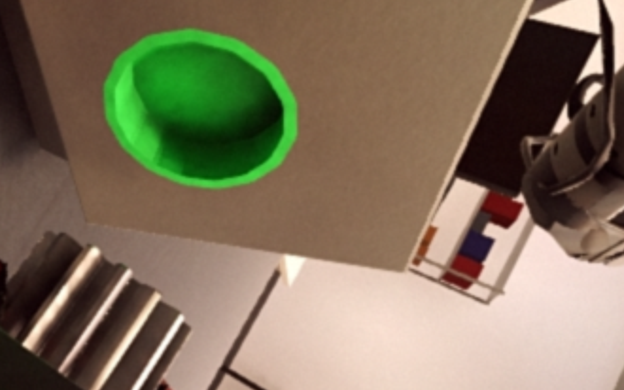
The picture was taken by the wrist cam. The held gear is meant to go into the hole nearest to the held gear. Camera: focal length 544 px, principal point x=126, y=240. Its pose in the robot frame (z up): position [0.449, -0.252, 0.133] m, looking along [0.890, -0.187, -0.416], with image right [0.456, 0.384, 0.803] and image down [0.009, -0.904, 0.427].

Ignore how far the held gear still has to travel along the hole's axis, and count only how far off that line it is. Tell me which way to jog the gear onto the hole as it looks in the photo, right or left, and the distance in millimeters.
Right, 4.4 millimeters
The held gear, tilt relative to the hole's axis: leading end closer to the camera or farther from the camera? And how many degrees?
18 degrees closer
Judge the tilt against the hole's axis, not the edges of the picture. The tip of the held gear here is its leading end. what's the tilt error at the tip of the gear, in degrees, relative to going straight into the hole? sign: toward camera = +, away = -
+18°
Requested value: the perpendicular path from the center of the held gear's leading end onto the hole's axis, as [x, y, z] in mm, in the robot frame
[-11.6, 14.4, 9.1]
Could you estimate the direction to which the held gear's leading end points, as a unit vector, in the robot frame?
[0.48, 0.88, 0.00]
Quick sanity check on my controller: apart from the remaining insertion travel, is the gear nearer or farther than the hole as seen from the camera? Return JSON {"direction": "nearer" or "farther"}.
{"direction": "farther"}
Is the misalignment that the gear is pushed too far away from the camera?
Yes
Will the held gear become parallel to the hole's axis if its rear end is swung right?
Yes
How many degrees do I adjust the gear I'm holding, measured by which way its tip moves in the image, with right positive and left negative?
-14°
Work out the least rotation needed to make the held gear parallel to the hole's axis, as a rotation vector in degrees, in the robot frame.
[-17, 9, -12]
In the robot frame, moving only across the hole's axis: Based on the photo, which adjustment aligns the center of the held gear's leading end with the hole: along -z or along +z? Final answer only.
+z
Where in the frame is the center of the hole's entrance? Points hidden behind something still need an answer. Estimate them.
x=196, y=119
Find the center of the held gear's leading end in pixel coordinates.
x=117, y=284
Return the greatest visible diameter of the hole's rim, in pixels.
172
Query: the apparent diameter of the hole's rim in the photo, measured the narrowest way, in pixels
134
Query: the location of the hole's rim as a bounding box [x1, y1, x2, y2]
[115, 42, 283, 179]
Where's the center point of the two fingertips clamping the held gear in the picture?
x=79, y=320
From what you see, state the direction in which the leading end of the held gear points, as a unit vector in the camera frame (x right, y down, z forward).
[0.56, -0.79, 0.27]
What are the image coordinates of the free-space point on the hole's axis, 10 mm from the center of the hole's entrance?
x=186, y=145
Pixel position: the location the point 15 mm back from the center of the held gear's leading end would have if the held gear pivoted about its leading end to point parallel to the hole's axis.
x=97, y=338
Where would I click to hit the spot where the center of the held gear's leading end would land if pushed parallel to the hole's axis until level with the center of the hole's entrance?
x=162, y=165
